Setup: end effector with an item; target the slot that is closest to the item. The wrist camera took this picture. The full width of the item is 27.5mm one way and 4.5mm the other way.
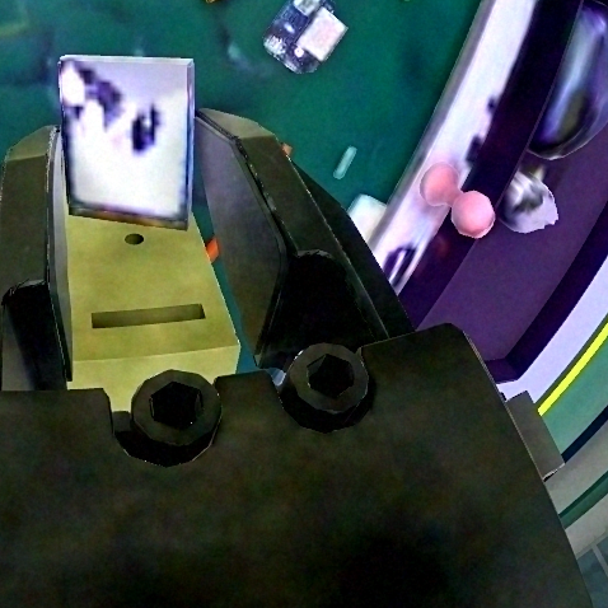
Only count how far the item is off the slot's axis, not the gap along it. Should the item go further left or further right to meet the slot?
right
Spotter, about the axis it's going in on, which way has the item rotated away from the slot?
Clockwise
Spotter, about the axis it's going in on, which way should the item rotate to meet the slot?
Counterclockwise
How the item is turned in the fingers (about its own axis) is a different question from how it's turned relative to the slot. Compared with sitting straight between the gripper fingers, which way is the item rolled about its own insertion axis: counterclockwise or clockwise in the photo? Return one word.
clockwise
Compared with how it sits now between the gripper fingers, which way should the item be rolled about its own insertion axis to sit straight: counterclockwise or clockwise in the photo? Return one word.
counterclockwise
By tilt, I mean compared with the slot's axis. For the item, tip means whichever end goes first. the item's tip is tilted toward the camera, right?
yes
